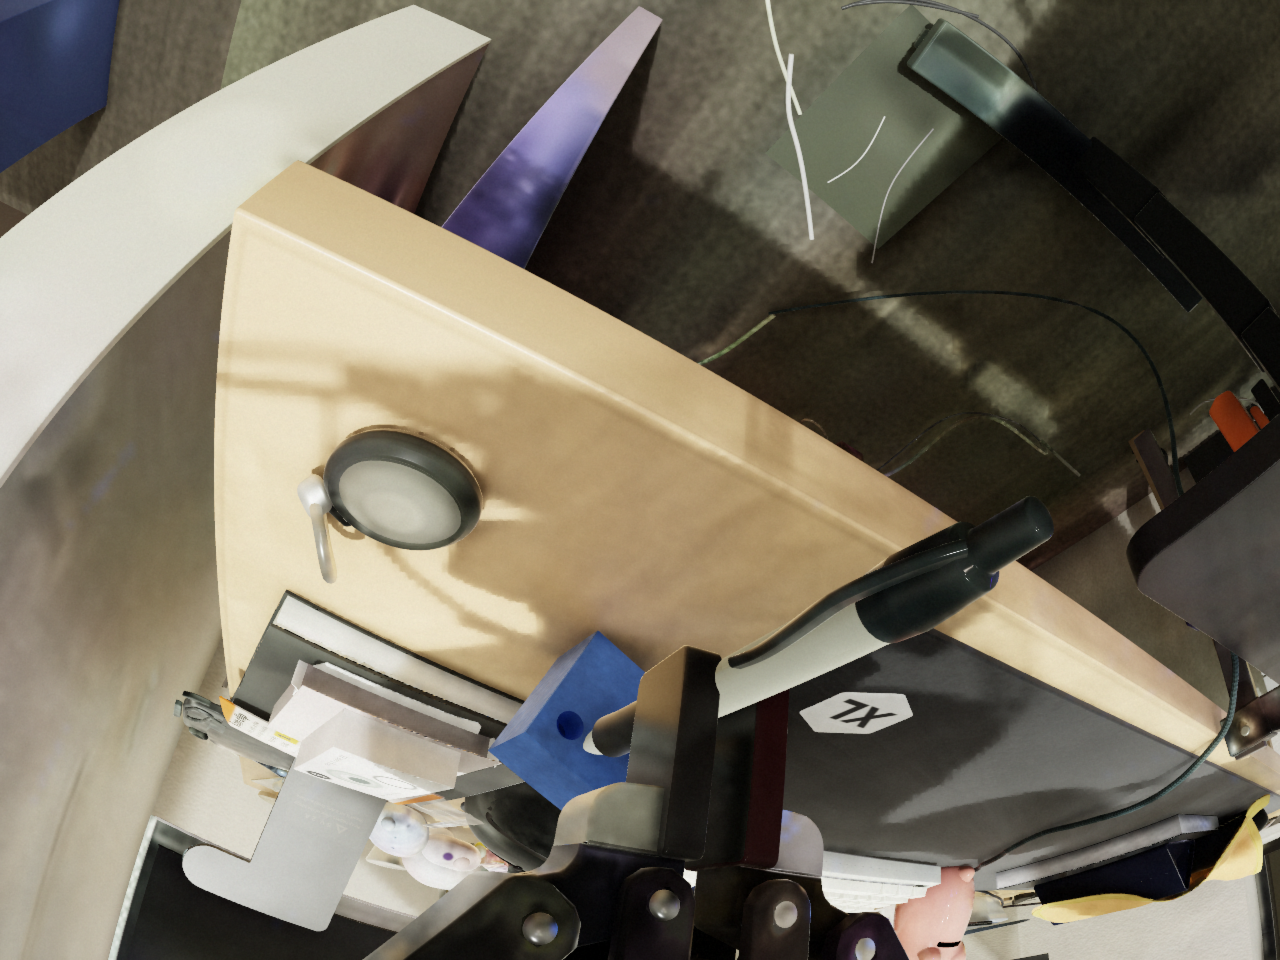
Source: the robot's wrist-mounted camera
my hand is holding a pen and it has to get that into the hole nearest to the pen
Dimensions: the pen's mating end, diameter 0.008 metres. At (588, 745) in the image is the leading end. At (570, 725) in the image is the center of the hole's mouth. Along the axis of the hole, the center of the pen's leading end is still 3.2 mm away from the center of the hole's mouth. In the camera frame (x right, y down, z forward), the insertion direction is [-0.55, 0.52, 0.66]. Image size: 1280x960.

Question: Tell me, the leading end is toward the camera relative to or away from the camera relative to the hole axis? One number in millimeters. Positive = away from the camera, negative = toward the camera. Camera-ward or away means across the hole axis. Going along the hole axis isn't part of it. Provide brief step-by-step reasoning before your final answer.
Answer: Leading end at (588, 745), hole at (570, 725)
Gap along the axis ≈ 3.2 mm
Pushed straight in, it lands at (583, 748)
Its miss has a component of 2.2 px away from the camera
Scale that way ≈ 2.98 px/mm
Offset = 2.2 / 2.98 = 0.7 mm
Answer: 0.7

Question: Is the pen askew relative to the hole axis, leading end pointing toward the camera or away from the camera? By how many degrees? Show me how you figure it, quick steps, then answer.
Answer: If it were straight, the pen would be seen about 32° from end-on
It's seen about 22° from end-on
Its back end leans 32 - 22 = 10° toward the camera, so its leading end points away from the camera
Answer: away, 10°
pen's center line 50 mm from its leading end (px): (668, 712)
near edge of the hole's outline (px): (558, 730)
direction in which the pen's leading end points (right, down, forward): [-0.41, 0.49, 0.77]
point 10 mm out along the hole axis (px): (587, 717)
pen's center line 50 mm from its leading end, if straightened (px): (699, 698)
